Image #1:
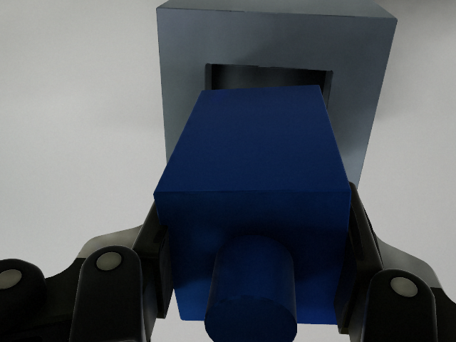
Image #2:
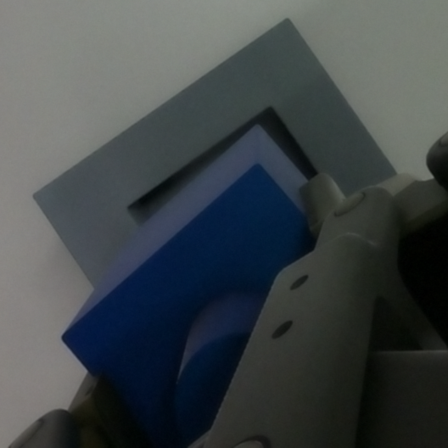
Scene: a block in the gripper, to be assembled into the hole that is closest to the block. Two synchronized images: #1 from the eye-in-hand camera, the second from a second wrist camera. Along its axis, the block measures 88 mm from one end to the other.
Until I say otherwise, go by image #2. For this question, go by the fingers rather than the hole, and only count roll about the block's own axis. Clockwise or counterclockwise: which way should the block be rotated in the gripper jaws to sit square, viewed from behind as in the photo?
Clockwise
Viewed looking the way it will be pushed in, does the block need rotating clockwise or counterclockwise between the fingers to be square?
clockwise
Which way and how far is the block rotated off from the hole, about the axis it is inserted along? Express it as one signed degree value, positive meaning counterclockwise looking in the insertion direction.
+6°
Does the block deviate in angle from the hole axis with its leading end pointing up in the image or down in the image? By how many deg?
up, 1°
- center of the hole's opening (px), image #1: (263, 125)
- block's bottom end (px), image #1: (261, 140)
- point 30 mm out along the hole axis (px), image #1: (260, 159)
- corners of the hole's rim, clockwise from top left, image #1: (204, 63), (333, 70), (315, 179), (205, 170)
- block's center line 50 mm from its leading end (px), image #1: (256, 216)
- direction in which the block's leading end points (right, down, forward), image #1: [0.10, -0.51, 0.85]
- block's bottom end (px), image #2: (249, 240)
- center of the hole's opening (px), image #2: (249, 229)
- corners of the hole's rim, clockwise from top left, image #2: (125, 207), (271, 104), (372, 250), (226, 357)
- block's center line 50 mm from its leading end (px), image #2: (246, 307)
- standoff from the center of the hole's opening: 14.4 mm
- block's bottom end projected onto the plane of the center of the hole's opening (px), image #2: (249, 228)
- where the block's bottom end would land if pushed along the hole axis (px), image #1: (262, 125)
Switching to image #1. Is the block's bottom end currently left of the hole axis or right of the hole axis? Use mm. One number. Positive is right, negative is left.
-0.3
